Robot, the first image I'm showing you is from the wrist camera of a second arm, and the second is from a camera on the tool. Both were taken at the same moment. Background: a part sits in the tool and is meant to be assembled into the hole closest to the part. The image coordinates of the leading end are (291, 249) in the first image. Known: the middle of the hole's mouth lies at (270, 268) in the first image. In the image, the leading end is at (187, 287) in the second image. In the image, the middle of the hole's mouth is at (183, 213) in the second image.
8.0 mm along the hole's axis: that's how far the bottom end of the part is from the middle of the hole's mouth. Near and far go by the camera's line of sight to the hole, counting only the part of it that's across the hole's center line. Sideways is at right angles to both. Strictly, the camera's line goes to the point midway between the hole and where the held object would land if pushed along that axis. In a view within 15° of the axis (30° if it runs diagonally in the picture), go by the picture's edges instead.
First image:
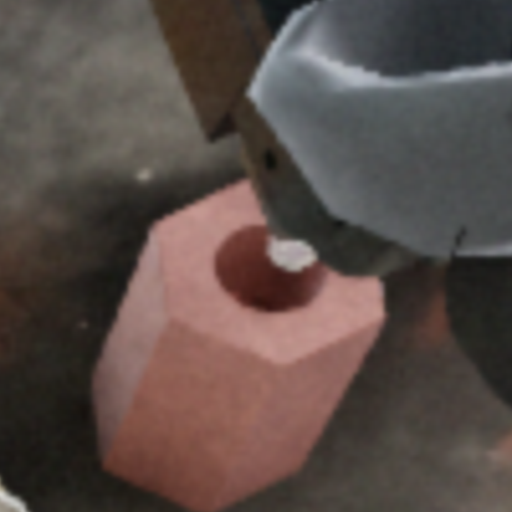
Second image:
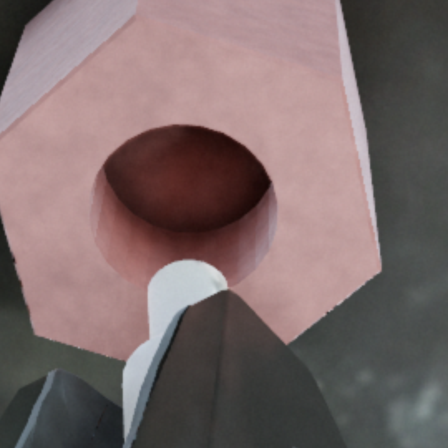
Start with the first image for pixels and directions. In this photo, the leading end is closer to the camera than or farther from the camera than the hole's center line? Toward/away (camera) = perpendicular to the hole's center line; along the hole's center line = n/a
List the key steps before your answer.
The first image: leading end at (291, 249), hole at (270, 268)
The second image: leading end at (187, 287), hole at (183, 213)
Let g be the gap along the axis, d the offset away from the first image's camera, and s the offset to the right in the first image
s ≈ 1.5 mm
In the first image it looks 3.3 mm out along the axis: 0.72 g + 0.7 d = 3.3
In the second image it looks 6.4 mm out along the axis: 0.4 g - 0.91 d + 0.13 s = 6.4
Solving: g = 7.9 mm, d = -3.4 mm
Final answer: closer

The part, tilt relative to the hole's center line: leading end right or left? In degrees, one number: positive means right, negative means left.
-8

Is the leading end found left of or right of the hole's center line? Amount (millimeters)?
right, 1.5 mm

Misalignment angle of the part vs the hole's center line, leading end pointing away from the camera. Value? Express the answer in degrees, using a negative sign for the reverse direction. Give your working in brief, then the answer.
Leading end at (291, 249)
10 mm back along its center line: (318, 216)
If it were straight, that would be at (316, 198)
The difference has a component of 13.5 px closer to the camera
At about 5.37 px/mm, that's 13.5 / 5.37 = 2.5 mm
Its tail end leans asin(2.5 / 10) = 14° that way, so its leading end points farther from the camera
Final answer: 14
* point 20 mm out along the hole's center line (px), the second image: (173, 310)
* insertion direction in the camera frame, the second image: [0.06, -0.42, 0.91]
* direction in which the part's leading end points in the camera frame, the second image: [-0.03, -0.66, 0.75]
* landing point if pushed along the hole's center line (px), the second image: (190, 249)
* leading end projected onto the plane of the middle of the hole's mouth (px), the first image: (272, 287)
